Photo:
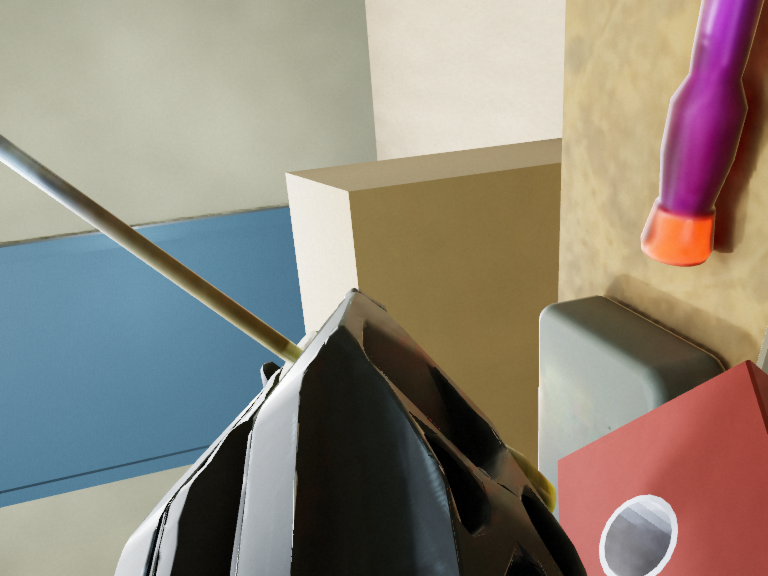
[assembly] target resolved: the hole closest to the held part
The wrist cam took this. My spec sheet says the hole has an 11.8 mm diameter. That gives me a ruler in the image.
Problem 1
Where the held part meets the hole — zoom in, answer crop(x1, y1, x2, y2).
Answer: crop(490, 336, 730, 576)
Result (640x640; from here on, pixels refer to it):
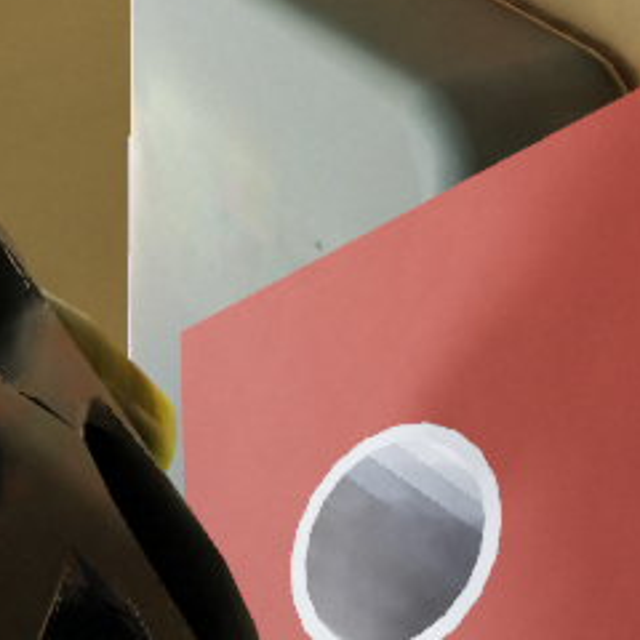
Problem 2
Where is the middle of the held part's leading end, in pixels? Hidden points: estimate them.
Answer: x=120, y=456
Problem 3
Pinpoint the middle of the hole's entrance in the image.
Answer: x=391, y=541
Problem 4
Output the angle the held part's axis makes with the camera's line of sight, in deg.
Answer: 54°
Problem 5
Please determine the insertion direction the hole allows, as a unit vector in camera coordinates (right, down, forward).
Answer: [0.77, 0.56, 0.30]
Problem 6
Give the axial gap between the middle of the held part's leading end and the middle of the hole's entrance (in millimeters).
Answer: 16.4 mm
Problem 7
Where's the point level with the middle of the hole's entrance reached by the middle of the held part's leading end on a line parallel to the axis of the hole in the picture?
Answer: x=333, y=597
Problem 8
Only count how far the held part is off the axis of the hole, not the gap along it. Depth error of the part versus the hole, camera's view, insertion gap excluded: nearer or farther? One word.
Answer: farther
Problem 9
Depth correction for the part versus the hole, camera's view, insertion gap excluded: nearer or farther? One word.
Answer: nearer
